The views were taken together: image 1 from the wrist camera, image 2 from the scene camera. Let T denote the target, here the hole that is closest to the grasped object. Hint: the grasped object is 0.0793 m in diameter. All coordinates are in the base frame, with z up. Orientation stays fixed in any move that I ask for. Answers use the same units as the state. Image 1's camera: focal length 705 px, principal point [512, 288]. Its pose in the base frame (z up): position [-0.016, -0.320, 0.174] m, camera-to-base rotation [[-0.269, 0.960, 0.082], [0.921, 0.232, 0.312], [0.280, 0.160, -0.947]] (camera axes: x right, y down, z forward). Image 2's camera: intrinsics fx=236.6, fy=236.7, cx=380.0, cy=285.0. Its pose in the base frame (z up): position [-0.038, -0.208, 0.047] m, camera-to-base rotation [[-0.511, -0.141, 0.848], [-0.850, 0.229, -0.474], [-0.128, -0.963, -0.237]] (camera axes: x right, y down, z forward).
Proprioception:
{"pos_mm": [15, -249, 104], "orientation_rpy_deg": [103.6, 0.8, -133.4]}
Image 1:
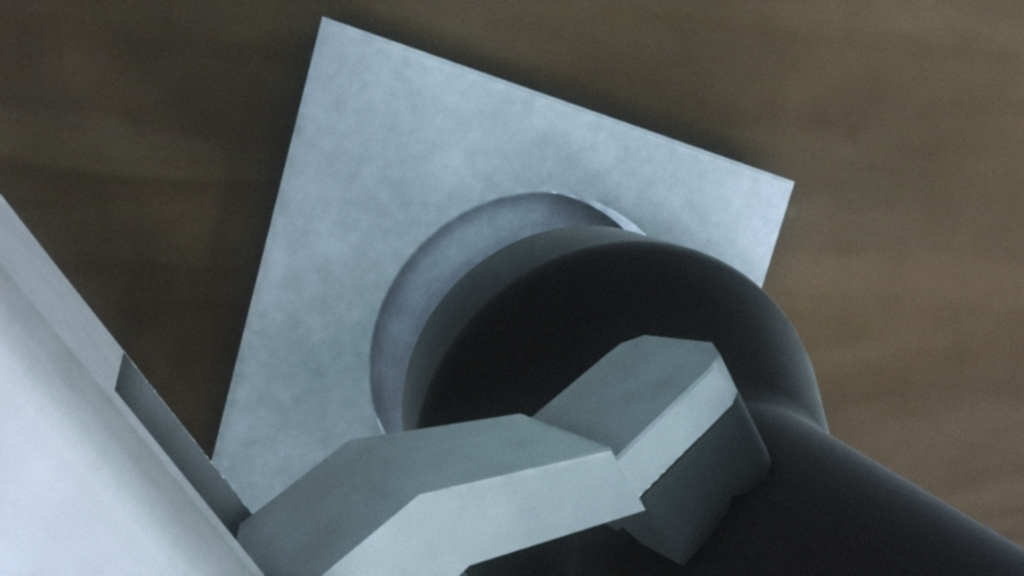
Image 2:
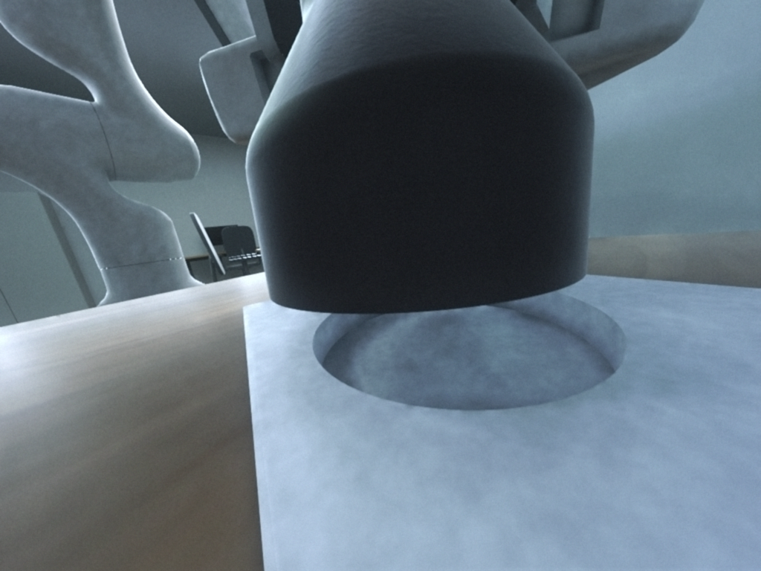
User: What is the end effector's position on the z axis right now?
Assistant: 104 mm
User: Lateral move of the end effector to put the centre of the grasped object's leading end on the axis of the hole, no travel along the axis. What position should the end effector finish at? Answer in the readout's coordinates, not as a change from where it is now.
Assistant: [10, -256, 104]
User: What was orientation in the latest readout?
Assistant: [103.6, 0.8, -133.4]
